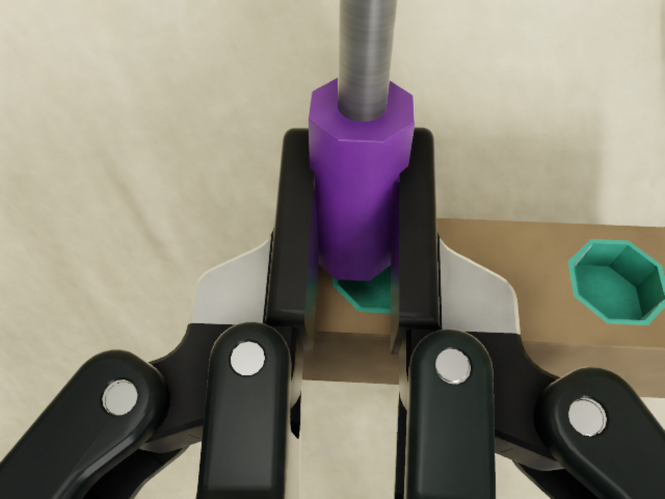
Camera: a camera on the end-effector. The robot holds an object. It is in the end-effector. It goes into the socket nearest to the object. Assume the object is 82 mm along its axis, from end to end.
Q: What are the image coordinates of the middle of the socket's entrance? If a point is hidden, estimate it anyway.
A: [379, 269]
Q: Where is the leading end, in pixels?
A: [353, 248]
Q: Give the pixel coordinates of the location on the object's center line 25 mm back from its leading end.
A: [358, 163]
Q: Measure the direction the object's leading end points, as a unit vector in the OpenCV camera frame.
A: [-0.01, 0.61, 0.79]
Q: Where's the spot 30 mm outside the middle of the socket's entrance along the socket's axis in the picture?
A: [390, 189]
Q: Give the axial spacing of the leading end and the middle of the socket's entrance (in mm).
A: 4.0
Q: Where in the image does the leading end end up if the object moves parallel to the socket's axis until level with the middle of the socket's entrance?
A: [353, 257]
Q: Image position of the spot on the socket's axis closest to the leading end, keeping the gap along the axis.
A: [380, 261]
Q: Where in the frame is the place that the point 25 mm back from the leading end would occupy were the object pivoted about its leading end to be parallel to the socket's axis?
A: [356, 178]
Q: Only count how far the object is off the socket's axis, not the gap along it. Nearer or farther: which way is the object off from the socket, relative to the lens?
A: Farther
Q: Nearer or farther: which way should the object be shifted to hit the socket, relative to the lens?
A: Nearer
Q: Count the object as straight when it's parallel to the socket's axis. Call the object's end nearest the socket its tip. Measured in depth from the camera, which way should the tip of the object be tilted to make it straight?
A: Away from the camera
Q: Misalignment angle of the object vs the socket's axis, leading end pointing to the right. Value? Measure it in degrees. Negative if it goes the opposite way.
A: 0.0
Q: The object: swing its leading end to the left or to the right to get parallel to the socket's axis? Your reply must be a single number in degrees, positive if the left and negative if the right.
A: 0.0
